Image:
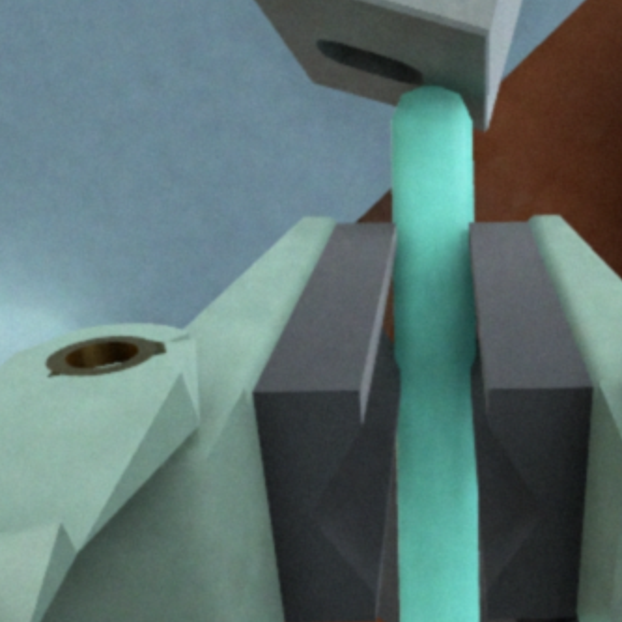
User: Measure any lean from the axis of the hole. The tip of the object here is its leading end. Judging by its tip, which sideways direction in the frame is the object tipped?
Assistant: Left
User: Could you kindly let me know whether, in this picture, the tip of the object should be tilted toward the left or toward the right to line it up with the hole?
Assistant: The tip should be tilted toward the right.
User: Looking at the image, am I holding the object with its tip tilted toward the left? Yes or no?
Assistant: Yes
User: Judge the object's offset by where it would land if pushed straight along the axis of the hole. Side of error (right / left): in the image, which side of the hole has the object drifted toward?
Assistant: Right
